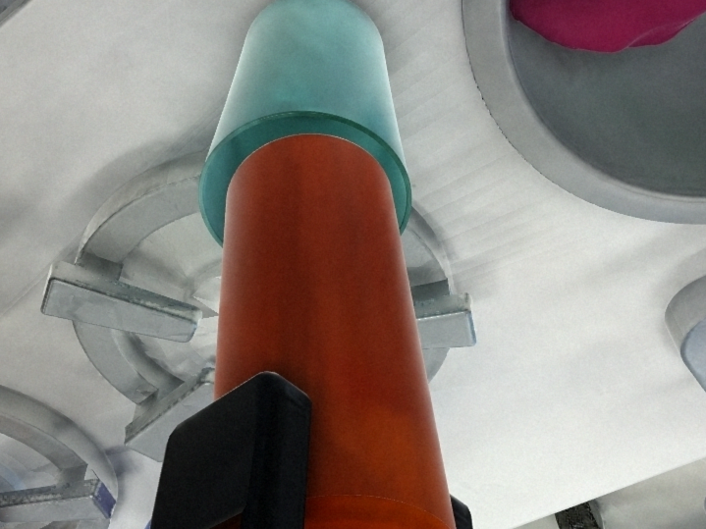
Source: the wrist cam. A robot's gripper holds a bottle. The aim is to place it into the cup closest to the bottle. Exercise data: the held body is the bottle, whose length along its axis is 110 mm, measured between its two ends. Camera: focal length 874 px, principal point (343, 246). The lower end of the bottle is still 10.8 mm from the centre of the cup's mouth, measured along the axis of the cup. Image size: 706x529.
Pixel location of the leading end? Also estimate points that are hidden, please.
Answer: (309, 200)

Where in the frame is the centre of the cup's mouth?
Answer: (305, 203)

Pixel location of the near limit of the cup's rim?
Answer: (310, 116)

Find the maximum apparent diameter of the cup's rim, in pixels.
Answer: 203 px

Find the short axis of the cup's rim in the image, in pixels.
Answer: 161 px

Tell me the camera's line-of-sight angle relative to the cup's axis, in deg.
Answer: 38°

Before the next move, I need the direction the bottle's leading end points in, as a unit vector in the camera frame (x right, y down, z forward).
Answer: [-0.07, -0.64, 0.76]

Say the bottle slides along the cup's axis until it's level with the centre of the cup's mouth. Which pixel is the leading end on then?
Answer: (311, 169)

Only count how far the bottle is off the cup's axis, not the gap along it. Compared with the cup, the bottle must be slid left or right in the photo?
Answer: Left

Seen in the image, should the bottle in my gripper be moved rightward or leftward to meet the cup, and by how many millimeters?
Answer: Leftward, 0.9 mm

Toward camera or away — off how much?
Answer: 9.3 mm toward the camera.

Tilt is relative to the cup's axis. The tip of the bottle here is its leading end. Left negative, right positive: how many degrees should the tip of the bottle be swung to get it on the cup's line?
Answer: 4°

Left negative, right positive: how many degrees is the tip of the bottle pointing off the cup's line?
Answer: -4°

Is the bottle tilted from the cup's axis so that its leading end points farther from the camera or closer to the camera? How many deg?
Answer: farther, 1°

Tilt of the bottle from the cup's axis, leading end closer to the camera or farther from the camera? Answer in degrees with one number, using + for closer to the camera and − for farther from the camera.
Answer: -1

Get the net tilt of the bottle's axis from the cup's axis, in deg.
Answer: 4°
